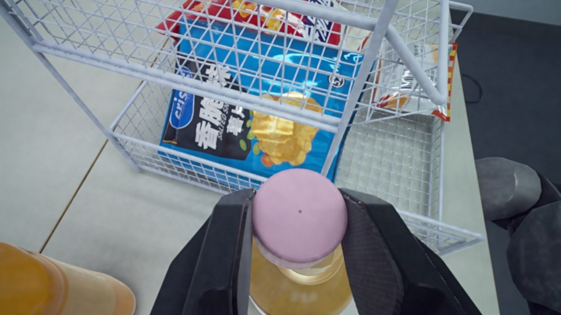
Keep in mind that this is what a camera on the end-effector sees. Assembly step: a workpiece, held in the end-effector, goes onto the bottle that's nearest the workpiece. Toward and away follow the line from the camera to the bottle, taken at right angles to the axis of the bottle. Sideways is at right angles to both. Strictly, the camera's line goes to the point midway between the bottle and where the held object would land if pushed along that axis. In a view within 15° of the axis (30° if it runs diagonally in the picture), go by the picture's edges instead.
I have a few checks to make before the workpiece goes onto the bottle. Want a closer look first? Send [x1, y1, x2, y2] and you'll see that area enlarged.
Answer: [180, 105, 390, 315]
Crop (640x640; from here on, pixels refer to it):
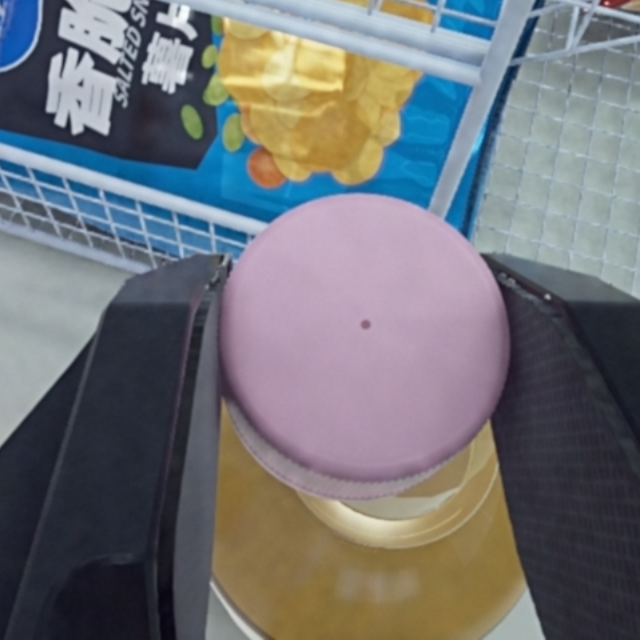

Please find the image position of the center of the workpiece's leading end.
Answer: (348, 366)

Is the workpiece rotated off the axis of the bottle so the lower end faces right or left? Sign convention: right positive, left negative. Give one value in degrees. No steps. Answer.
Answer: -2

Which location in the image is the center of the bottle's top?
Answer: (406, 395)

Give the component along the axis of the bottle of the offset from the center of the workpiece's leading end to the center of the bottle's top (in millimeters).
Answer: 9.0 mm

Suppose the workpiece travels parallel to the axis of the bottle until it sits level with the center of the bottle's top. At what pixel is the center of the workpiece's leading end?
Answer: (342, 387)

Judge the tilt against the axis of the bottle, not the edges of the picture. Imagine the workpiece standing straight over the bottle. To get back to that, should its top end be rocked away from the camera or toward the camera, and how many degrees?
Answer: Away from the camera, 3 degrees.

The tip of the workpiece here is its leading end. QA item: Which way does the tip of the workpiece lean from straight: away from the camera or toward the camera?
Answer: The tip leans 3° away from the camera.

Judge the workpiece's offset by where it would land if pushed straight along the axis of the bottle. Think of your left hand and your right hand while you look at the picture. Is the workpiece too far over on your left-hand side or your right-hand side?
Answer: It's too far over on the left-hand side.

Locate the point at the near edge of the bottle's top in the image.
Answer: (368, 489)

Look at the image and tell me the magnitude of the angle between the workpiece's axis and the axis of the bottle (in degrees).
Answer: 4 deg
